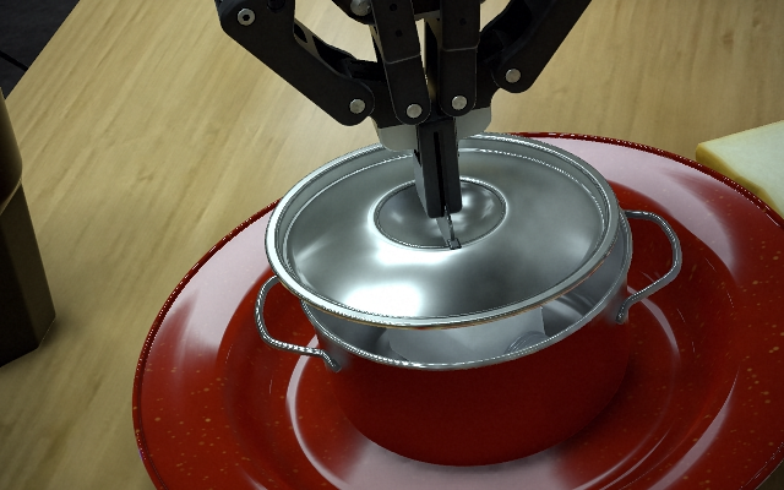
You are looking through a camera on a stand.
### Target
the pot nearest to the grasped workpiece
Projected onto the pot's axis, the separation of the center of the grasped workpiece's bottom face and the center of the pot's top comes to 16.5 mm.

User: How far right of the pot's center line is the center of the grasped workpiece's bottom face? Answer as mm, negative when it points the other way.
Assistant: -5.5

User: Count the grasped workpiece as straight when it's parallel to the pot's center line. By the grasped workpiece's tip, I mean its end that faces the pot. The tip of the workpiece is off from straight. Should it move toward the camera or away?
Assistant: away

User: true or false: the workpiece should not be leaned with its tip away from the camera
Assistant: false

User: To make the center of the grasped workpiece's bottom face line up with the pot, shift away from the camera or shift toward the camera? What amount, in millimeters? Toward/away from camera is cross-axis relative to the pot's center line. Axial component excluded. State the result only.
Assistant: away, 9.2 mm

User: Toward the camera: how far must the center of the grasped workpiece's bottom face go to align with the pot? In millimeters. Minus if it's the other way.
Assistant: -9.2

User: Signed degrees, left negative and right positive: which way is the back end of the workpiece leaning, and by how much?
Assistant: +3.8°

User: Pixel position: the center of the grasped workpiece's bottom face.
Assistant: (442, 233)

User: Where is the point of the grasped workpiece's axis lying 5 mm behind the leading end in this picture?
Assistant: (441, 221)

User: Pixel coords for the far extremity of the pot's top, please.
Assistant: (444, 156)

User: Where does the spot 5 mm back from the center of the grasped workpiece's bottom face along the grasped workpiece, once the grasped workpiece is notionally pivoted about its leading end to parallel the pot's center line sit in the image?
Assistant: (440, 222)

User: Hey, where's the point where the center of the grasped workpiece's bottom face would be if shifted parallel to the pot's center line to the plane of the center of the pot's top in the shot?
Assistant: (448, 270)
